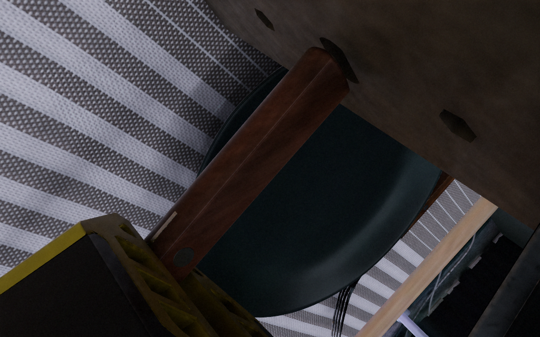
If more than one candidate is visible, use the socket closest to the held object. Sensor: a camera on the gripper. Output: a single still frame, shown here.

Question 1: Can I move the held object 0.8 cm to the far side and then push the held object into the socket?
No. Swing the held object's rear end 4° toward the top of the picture and 6° to the far side, pivoting on its leading end. Then make that move, and slide it straight in.
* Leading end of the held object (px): (334, 63)
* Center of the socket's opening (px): (339, 61)
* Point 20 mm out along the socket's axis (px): (289, 110)
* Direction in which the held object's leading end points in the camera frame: [0.64, -0.76, 0.11]
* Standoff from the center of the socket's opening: 0.4 cm
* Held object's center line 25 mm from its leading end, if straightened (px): (267, 130)
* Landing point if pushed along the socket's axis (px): (344, 54)
